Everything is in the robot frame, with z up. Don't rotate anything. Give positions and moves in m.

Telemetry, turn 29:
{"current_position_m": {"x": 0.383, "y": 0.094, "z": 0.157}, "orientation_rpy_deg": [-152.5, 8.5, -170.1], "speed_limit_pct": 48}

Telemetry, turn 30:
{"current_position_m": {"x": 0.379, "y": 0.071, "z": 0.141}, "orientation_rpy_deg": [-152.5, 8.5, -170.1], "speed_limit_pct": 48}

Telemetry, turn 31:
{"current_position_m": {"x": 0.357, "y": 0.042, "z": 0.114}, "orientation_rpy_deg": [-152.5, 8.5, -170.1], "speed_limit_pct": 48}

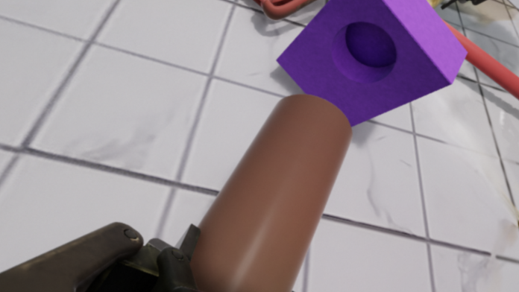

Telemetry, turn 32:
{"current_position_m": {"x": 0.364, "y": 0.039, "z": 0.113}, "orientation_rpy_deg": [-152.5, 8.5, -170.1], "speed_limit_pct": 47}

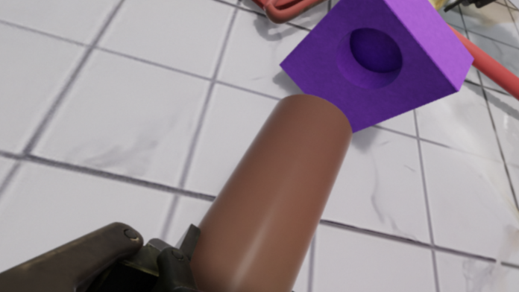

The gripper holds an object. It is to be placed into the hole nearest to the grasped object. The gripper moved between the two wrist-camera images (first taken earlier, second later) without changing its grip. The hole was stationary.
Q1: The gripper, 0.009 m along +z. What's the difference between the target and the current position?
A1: {"x": 0.000, "y": 0.000, "z": 0.009}
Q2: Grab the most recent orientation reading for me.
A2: [-152.5, 8.5, -170.1]
